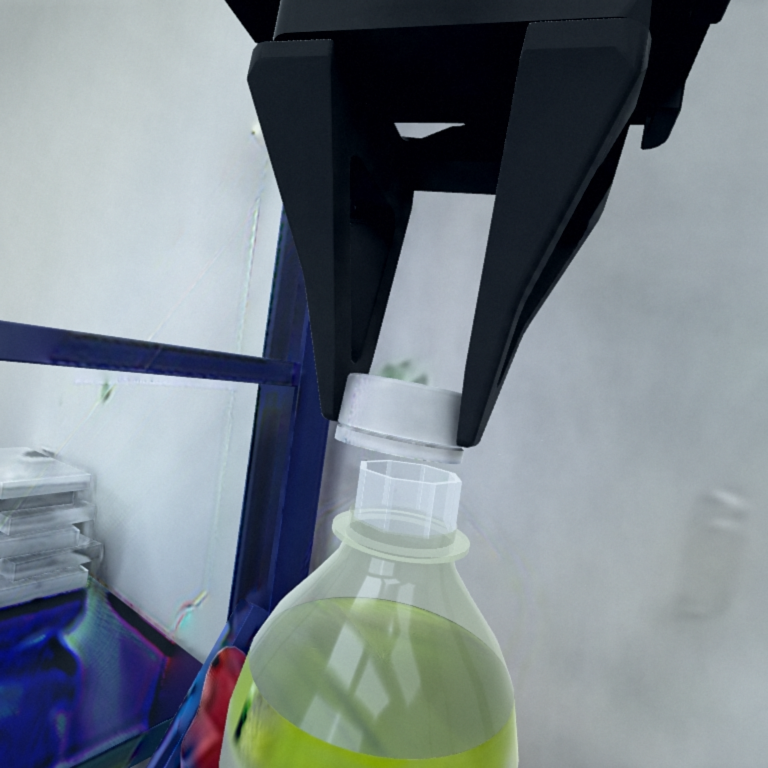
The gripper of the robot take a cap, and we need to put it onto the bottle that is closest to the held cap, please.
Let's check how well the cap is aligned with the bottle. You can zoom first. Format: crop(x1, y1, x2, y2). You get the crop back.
crop(290, 360, 500, 570)
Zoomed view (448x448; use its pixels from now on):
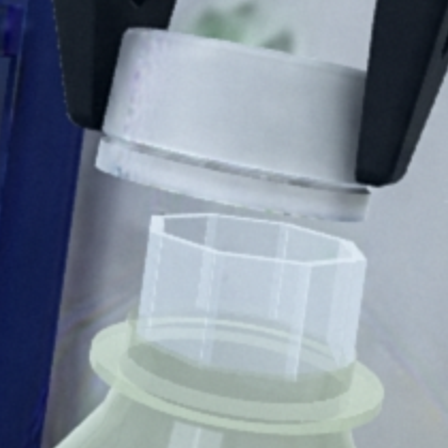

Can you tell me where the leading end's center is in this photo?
(230, 190)

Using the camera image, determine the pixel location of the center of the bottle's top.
(254, 236)

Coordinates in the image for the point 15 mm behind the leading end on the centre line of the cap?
(255, 60)

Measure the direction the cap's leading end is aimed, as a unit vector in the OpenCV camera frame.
[-0.19, 0.98, -0.03]

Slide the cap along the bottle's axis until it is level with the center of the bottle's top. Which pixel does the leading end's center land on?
(225, 225)

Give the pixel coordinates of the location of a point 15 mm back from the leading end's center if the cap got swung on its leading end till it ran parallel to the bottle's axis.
(248, 58)

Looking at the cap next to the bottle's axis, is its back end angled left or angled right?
right

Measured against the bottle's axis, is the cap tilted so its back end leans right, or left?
right

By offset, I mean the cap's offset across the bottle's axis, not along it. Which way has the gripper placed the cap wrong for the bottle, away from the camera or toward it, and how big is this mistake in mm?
Away from the camera, 4.1 mm.

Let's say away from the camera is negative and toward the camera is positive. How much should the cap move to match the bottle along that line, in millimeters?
+4.1 mm

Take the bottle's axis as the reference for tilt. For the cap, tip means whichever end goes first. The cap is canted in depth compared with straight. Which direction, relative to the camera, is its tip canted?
Toward the camera

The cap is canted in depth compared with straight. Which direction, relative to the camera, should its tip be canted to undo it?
Away from the camera
